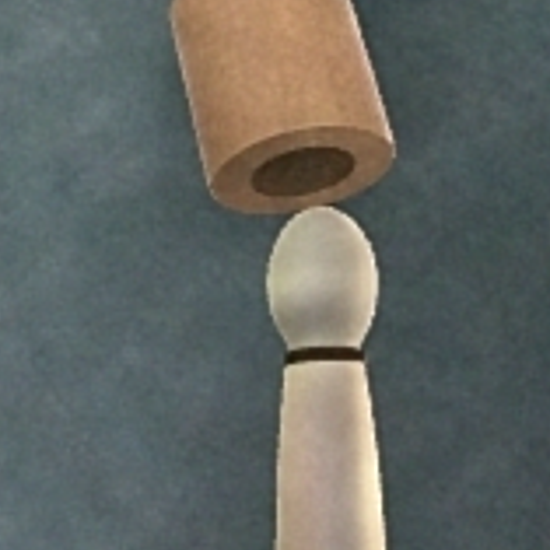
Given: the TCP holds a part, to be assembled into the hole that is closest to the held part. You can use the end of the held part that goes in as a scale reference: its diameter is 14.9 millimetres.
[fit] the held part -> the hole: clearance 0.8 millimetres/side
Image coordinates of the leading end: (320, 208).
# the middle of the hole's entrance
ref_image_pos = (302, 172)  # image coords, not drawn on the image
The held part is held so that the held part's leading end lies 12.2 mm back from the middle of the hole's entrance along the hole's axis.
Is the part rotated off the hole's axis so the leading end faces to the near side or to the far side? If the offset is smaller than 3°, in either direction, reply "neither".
Near side
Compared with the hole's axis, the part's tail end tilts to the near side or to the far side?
Far side
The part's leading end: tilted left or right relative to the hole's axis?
Right
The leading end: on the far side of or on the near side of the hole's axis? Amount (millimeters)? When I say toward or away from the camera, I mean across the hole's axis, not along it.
11 mm to the near side
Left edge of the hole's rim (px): (250, 185)
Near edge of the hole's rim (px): (296, 149)
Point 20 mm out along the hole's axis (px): (330, 282)
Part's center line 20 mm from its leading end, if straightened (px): (351, 333)
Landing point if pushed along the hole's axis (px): (302, 139)
